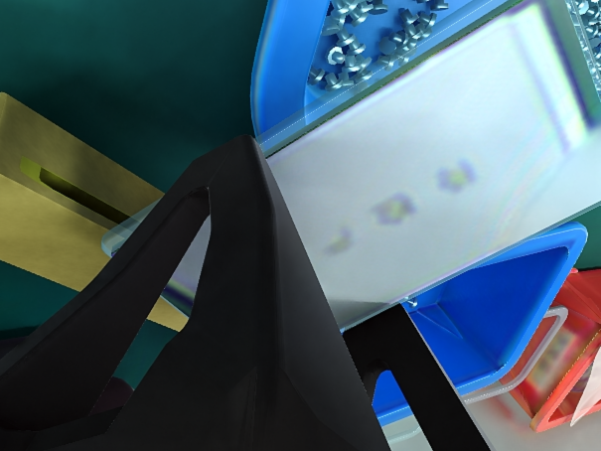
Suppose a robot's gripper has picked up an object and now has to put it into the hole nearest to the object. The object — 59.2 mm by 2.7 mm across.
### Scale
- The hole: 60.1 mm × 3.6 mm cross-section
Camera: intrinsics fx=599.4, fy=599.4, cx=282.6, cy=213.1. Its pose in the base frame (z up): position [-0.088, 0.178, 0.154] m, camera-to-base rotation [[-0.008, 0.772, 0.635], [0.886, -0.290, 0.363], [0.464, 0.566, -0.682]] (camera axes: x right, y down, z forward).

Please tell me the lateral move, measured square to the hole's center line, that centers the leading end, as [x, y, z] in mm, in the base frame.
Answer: [-15.3, 0.0, -16.5]

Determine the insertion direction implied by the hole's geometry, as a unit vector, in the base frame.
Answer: [0.55, -0.67, -0.50]

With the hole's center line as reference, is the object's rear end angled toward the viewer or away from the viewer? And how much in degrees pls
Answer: Away, 9°

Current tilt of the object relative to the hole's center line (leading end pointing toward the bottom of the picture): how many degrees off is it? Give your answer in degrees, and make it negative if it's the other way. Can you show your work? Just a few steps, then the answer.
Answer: Leading end at (185, 315)
50 mm back along its center line: (368, 214)
If it were straight, that would be at (374, 252)
The difference has a component of 34.9 px toward the top of the picture
At about 4.83 px/mm, that's 34.9 / 4.83 = 7.2 mm
Its rear end leans asin(7.2 / 50) = 8° that way, so its leading end points toward the bottom of the picture
Final answer: 8

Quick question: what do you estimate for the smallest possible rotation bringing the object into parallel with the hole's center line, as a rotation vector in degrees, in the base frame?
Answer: [10, 7, 2]

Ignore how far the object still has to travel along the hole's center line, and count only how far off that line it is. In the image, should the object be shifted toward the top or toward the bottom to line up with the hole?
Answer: Toward the top

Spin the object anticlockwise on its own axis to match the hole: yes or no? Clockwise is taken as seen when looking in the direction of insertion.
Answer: Yes

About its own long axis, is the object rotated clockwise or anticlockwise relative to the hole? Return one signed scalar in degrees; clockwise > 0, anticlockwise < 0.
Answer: 14

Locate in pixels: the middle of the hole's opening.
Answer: (144, 231)

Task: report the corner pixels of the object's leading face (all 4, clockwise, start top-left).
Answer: (97, 240), (256, 367), (257, 375), (95, 248)

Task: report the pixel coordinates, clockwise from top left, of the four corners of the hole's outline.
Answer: (41, 167), (221, 267), (221, 279), (38, 181)

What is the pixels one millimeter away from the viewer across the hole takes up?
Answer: 2.7

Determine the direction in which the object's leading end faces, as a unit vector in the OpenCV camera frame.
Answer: [-0.83, 0.48, 0.29]

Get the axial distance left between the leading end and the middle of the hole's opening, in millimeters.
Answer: 3.8 mm

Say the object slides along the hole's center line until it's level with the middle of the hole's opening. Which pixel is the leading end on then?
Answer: (173, 319)
